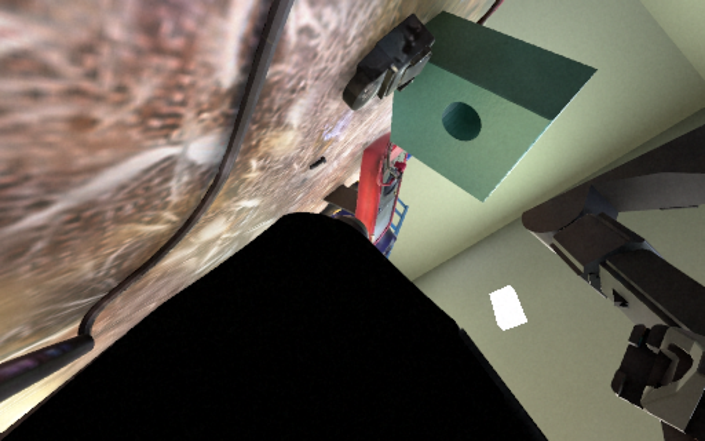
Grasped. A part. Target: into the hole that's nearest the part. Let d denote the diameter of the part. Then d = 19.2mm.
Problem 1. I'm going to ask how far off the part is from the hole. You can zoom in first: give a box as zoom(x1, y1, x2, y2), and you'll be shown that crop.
zoom(260, 60, 510, 310)
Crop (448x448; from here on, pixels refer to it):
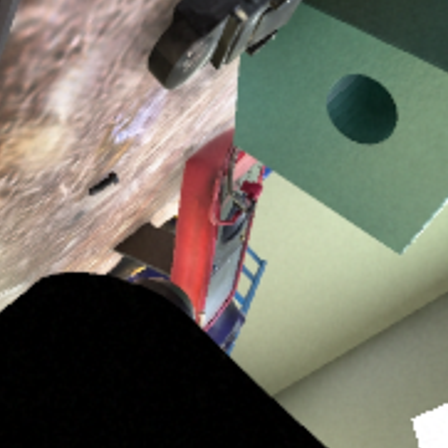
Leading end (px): (172, 298)
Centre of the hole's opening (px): (359, 111)
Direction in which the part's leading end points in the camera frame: [0.59, -0.64, 0.49]
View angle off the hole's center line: 46°
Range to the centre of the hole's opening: 13.6 cm
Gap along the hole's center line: 71 mm
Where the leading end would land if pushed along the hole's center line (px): (345, 130)
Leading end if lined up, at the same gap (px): (175, 290)

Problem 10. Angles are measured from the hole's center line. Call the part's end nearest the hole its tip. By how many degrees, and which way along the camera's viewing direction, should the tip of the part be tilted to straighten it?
16° toward the camera

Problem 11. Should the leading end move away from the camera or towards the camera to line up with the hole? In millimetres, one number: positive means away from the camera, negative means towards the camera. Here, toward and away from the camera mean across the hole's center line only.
-8
